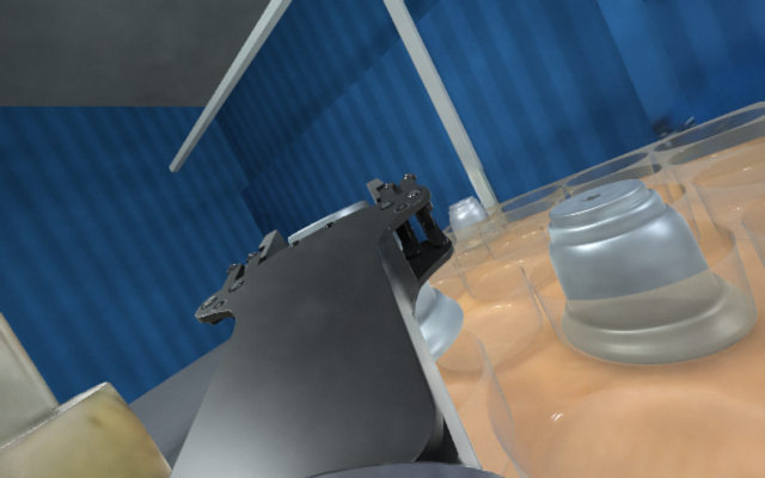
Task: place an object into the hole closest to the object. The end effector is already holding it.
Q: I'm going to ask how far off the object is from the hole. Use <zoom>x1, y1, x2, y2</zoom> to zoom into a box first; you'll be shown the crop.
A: <zoom>100, 38, 540, 478</zoom>
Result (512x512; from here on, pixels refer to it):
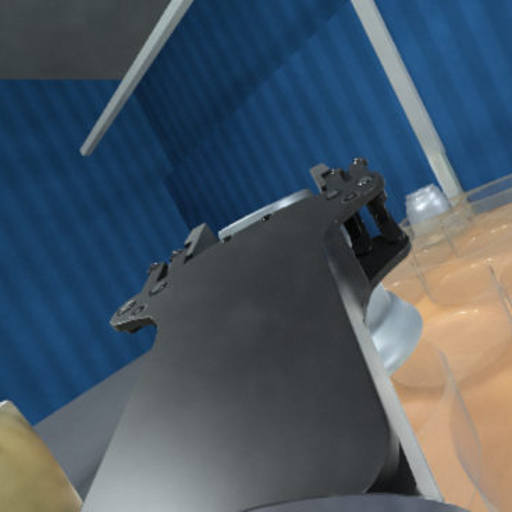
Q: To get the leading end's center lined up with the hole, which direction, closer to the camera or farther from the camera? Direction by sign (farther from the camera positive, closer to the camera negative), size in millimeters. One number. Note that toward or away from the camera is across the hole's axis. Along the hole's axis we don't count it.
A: -7.4
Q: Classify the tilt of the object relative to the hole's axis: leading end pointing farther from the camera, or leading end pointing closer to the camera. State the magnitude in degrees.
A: 0.4° farther
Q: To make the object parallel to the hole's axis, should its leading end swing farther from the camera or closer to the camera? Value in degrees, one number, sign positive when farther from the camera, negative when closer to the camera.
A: -0.4
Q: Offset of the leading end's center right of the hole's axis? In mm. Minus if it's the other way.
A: 4.9
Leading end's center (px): (338, 355)
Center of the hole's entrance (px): (348, 394)
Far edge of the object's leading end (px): (324, 329)
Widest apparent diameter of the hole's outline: 219 px
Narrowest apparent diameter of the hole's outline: 113 px
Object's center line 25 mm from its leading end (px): (316, 312)
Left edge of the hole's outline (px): (253, 451)
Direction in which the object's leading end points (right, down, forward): [0.45, 0.89, 0.09]
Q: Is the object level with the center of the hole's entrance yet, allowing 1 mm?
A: No
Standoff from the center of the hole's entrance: 16.7 mm
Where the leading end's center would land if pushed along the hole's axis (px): (353, 383)
